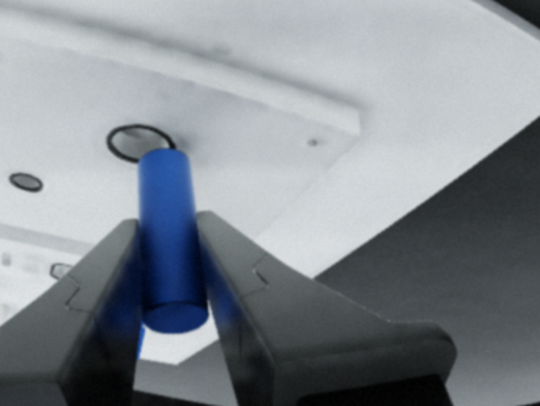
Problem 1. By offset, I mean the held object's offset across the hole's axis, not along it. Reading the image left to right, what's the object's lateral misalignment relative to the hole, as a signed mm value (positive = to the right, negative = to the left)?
+8 mm

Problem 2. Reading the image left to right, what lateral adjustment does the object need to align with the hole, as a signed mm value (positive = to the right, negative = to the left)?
-8 mm

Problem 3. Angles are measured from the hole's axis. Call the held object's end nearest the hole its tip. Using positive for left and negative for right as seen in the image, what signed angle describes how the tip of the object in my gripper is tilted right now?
8°

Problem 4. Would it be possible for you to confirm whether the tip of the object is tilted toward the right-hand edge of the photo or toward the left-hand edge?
It is tilted toward the left-hand edge.

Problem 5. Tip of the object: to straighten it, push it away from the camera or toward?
Toward

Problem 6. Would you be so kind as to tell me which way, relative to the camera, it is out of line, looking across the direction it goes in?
Toward the camera

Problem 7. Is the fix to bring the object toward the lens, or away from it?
Away from the lens, 2 mm.
